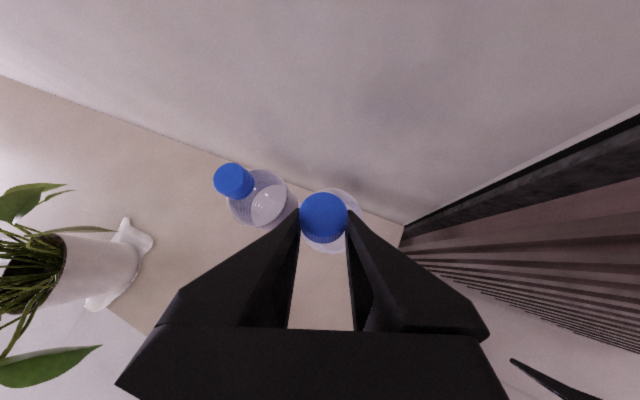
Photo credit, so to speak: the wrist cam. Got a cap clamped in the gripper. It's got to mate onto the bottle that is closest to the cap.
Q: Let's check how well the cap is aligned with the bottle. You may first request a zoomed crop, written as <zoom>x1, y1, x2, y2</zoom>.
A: <zoom>230, 150, 370, 290</zoom>
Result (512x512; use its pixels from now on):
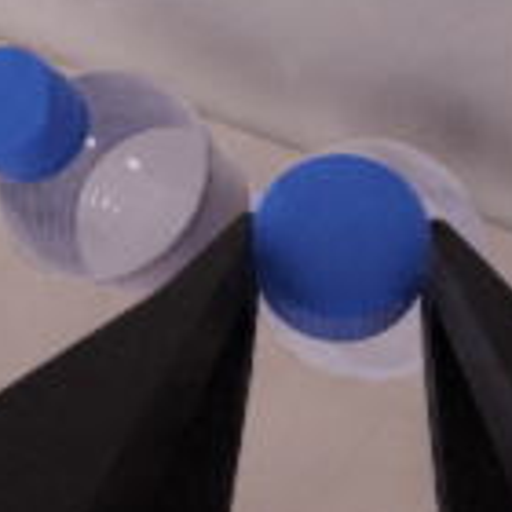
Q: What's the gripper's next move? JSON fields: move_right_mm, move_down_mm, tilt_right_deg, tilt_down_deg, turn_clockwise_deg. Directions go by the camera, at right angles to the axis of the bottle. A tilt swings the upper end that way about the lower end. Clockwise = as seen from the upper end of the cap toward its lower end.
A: {"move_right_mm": -1.2, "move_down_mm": -13.7, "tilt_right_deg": -7, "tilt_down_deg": 12, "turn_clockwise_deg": 0}
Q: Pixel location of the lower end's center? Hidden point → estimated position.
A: (340, 258)
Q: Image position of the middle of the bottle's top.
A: (344, 208)
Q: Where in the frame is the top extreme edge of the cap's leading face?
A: (339, 183)
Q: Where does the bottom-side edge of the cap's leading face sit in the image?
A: (340, 343)
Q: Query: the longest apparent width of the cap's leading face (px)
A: 170 px
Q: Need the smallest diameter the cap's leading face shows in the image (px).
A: 159 px
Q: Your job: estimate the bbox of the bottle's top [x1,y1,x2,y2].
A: [282, 149, 406, 269]
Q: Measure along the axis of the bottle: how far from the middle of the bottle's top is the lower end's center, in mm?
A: Hard to tell at this size: probably 12 to 27 mm. A closer look would settle it.
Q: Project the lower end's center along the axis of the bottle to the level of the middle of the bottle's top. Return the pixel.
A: (350, 274)
